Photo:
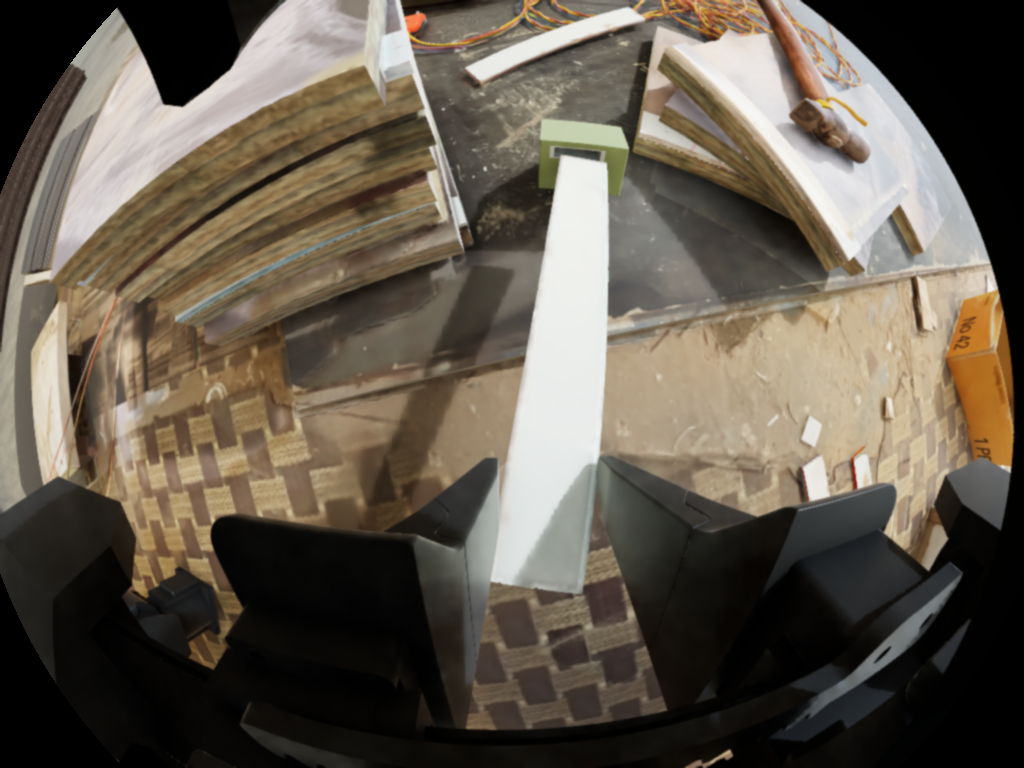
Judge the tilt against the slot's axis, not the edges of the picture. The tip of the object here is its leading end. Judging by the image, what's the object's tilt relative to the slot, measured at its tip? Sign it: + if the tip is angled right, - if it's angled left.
5°
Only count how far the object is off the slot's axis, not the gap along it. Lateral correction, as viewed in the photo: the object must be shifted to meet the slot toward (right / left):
Left
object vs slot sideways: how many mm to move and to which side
3 mm, left
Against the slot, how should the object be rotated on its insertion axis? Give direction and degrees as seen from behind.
Anticlockwise 3°
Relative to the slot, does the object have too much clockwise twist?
Yes.
